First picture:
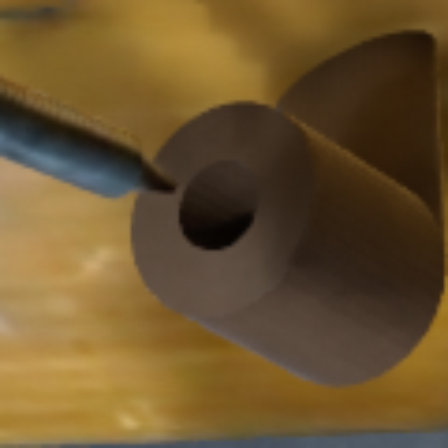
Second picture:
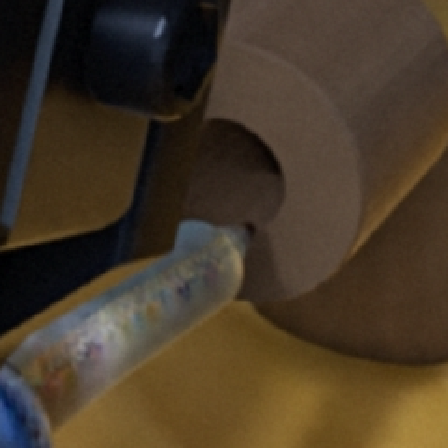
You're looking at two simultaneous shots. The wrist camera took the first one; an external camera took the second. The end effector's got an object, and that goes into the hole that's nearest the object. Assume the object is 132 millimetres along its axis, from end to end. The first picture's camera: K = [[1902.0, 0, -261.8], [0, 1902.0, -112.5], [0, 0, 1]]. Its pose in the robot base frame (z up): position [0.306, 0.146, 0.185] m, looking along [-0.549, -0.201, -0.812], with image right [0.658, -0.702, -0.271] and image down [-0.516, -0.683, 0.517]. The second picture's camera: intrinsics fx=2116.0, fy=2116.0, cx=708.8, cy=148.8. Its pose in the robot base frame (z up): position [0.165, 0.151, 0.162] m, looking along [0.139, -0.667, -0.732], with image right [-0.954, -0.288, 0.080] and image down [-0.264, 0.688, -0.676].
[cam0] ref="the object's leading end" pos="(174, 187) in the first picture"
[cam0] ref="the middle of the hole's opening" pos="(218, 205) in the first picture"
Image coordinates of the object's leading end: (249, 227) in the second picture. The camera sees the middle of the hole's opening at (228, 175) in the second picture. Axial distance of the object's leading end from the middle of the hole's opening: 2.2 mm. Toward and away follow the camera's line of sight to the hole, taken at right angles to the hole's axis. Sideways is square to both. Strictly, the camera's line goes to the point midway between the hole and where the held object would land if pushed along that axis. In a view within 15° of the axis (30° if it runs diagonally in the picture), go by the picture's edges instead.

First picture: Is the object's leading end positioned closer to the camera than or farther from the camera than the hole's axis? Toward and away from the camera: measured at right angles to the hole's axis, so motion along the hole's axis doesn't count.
farther
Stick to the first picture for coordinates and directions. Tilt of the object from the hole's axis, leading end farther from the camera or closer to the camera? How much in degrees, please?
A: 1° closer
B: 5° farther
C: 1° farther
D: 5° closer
B
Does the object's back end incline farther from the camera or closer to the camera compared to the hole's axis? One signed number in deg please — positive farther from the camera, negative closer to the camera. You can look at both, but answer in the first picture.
-5
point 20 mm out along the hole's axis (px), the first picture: (78, 124)
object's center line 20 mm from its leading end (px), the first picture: (34, 132)
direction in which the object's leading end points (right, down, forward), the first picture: [0.76, 0.34, 0.55]
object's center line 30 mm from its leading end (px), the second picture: (56, 382)
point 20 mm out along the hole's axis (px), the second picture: (97, 295)
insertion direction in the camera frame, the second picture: [0.24, -0.39, 0.89]
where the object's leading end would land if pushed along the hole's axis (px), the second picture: (262, 215)
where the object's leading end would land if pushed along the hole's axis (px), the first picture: (189, 196)
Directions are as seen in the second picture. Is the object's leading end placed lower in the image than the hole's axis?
yes
